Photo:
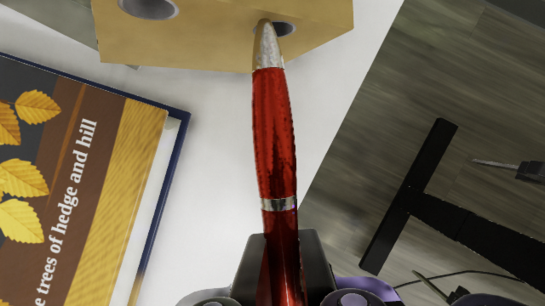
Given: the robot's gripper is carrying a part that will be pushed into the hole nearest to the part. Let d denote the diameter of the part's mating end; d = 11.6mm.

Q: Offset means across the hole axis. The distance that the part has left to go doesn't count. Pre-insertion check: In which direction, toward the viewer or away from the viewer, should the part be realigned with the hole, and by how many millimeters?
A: Away from the viewer, 9.3 mm
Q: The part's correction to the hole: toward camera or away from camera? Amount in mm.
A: Away from camera, 9.3 mm.
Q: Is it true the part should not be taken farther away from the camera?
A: No
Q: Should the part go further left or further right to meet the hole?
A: right
